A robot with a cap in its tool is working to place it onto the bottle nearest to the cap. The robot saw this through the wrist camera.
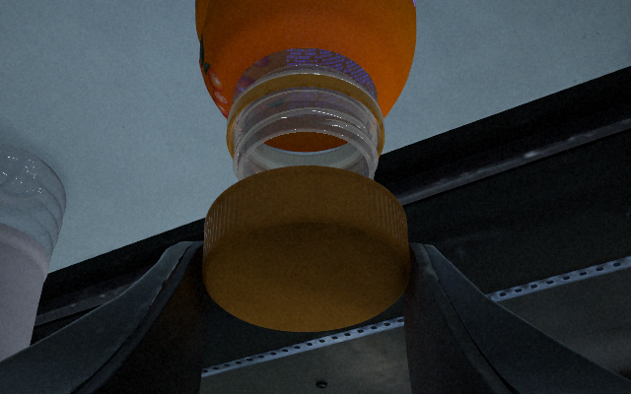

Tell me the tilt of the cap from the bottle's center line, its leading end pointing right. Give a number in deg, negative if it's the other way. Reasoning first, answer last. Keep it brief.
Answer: Leading end at x=306, y=232
10 mm back along its center line: x=306, y=274
If it were straight, that would be at x=306, y=275
The difference has a component of 0.6 px right
At about 5.31 px/mm, that's 0.6 / 5.31 = 0.1 mm
Its rear end leans asin(0.1 / 10) = 1° that way, so its leading end points left
Answer: -1
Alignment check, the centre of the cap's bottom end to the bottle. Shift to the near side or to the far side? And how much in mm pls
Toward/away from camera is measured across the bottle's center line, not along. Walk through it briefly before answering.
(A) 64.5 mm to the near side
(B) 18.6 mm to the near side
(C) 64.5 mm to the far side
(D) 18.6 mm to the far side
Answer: Leading end at x=306, y=232, bottle at x=305, y=175
Gap along the axis ≈ 29.7 mm
Pushed straight on, it lands at x=305, y=122
Its miss has a component of 53.1 px to the near side
Scale that way ≈ 2.85 px/mm
Offset = 53.1 / 2.85 = 18.6 mm
Answer: D
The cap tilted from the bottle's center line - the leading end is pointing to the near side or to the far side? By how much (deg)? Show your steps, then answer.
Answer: If it were straight, the cap would be seen about 55° from end-on
It's seen about 53° from end-on
Its rear end leans 55 - 53 = 2° to the near side, so its leading end points to the far side
Answer: far side, 2 deg
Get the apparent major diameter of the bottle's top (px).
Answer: 138 px
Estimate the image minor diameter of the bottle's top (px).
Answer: 87 px
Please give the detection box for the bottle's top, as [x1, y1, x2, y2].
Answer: [237, 129, 374, 216]
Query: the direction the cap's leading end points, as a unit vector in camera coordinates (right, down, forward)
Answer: [-0.02, -0.77, 0.64]
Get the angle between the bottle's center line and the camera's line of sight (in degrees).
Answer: 51 deg
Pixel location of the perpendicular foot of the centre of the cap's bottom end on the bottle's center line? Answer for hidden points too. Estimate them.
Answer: x=305, y=281
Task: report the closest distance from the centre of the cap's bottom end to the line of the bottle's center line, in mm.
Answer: 18.7 mm
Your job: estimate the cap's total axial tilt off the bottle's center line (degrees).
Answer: 2 deg
